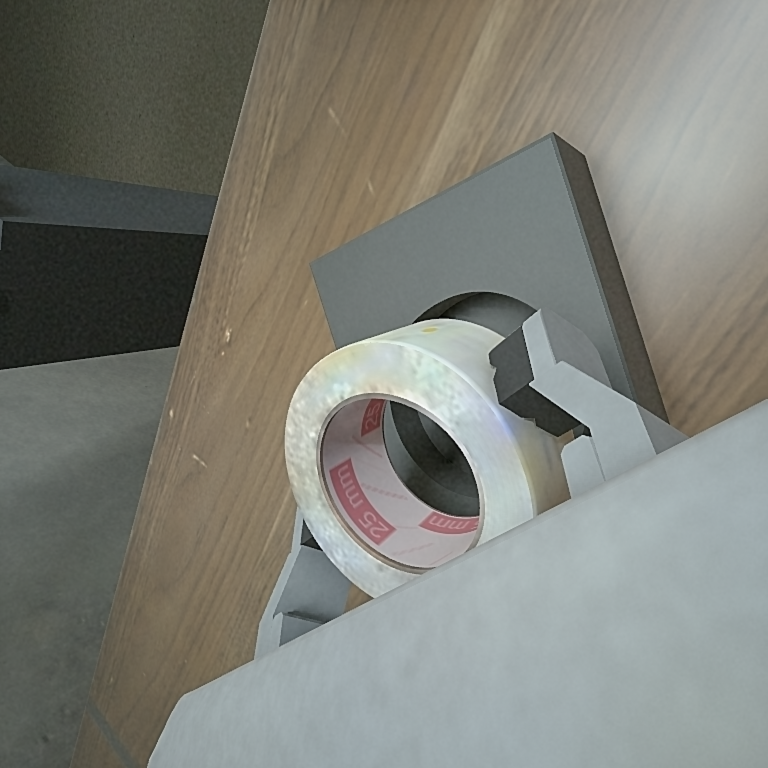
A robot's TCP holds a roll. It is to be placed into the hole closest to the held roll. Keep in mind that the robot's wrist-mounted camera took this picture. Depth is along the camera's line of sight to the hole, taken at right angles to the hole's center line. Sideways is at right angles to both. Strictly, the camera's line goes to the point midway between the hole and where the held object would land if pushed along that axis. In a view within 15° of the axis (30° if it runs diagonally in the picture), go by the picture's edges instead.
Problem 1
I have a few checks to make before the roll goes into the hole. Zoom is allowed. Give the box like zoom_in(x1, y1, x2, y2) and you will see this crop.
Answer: zoom_in(300, 190, 760, 650)
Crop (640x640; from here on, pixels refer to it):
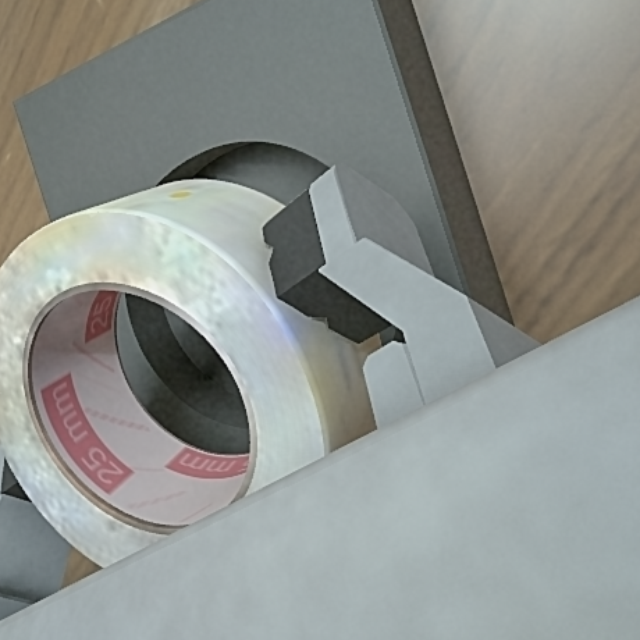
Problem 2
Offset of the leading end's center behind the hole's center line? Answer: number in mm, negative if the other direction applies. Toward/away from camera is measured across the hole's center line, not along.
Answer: -4.6
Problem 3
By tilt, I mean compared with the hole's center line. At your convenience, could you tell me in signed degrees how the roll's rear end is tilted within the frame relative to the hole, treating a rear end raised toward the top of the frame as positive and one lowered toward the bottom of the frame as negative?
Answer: -3.8°
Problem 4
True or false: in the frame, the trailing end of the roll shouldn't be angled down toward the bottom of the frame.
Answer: True
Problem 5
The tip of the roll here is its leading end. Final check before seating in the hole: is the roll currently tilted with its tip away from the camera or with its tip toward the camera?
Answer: It is tilted with its tip 4.2° toward the camera.
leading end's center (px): [207, 351]
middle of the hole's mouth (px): [244, 290]
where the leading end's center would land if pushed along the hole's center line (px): [276, 311]
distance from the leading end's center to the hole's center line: 9.0 mm
